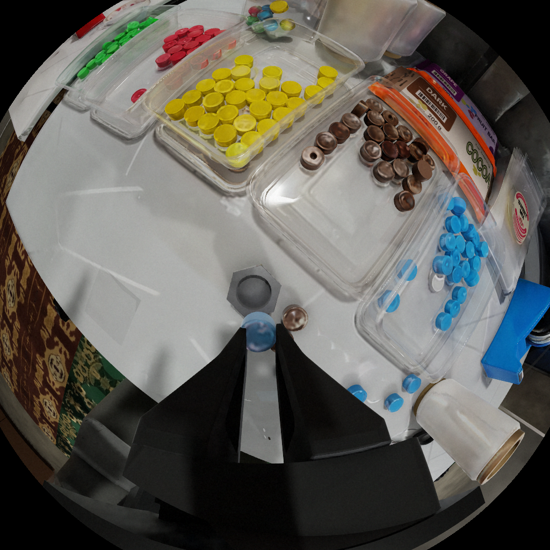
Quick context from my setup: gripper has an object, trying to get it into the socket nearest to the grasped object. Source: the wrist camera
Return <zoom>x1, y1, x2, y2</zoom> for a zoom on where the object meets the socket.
<zoom>190, 260, 320, 390</zoom>
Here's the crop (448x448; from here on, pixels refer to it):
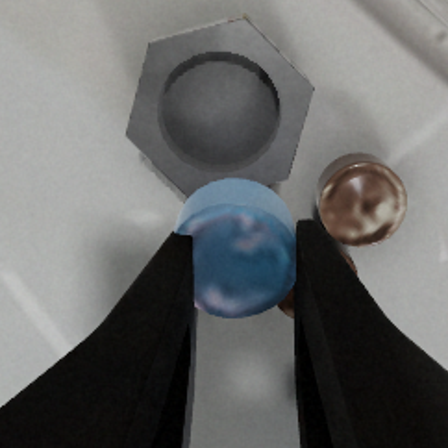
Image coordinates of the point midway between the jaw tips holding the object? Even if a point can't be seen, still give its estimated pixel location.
(245, 255)
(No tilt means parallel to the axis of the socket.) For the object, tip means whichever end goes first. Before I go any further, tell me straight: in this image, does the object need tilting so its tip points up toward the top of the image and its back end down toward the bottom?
No
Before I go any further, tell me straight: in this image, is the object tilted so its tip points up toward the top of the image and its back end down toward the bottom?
Yes
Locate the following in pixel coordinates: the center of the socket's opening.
(218, 112)
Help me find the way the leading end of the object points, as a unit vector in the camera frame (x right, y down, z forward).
[-0.05, -0.19, 0.98]
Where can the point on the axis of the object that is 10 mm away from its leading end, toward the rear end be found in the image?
(233, 259)
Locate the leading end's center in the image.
(235, 231)
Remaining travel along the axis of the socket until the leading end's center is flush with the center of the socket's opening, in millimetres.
Can't tell exactly when looking along the axis: about 14 to 29 mm. A look from the side would settle it.
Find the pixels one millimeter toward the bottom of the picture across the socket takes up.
5.3
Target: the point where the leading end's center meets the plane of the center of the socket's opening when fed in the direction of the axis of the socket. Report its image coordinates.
(236, 195)
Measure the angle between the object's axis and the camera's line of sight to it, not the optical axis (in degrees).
24.7
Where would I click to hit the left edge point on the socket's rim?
(156, 113)
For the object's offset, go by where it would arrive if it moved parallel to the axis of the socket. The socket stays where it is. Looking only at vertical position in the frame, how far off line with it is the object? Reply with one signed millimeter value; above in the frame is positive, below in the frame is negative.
-16.0 mm
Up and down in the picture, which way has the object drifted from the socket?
Down
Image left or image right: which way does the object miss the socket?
Image right
